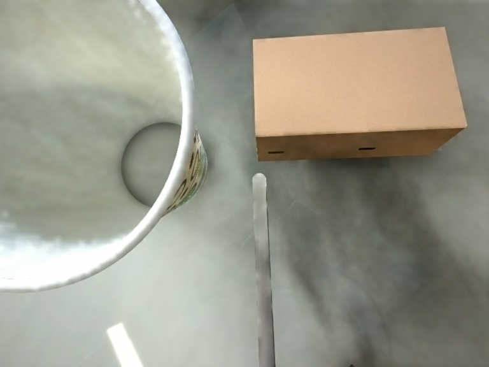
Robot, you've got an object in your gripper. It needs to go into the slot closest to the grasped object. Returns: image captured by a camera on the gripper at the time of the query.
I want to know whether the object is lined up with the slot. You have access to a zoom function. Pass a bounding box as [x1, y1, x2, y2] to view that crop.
[190, 140, 300, 250]
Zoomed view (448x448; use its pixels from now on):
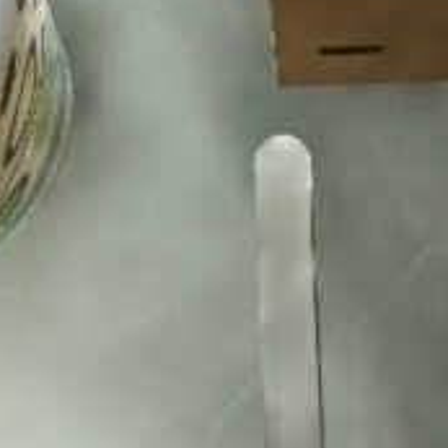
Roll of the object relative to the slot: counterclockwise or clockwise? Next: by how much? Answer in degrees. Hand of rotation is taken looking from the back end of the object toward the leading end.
Counterclockwise, 16 degrees
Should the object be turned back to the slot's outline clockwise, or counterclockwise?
clockwise
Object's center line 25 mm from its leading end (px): [290, 357]
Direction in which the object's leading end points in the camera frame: [-0.03, -0.96, 0.29]
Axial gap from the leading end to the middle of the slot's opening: 0.99 cm
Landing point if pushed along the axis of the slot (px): [278, 53]
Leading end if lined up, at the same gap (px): [353, 133]
